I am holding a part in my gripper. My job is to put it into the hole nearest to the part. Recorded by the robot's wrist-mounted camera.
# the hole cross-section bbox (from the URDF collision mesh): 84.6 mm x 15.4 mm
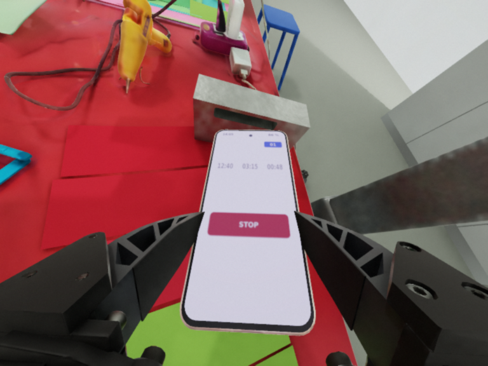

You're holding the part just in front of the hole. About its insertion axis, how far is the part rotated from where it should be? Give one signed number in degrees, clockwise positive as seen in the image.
-16°
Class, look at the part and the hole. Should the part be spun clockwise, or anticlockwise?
clockwise
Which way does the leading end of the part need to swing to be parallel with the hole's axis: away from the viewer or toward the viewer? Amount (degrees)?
Toward, 8°
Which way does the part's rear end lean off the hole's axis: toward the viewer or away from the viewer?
Toward
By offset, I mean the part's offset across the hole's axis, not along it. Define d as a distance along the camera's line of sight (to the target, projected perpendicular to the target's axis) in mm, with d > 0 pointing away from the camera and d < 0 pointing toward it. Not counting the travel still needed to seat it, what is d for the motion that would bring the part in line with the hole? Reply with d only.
15.1
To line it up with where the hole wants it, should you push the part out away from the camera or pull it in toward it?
Push out
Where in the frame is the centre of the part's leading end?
(250, 132)
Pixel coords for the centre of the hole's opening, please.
(246, 119)
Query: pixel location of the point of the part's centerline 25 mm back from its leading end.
(250, 148)
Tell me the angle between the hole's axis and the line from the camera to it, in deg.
44°
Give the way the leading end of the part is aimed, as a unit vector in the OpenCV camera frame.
[0.04, -0.84, 0.53]
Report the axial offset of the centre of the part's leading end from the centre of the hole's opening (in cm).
3.56 cm
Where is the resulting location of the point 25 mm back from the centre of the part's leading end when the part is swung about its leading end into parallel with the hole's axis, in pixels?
(250, 150)
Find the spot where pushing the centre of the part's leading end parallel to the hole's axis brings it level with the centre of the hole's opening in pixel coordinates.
(251, 110)
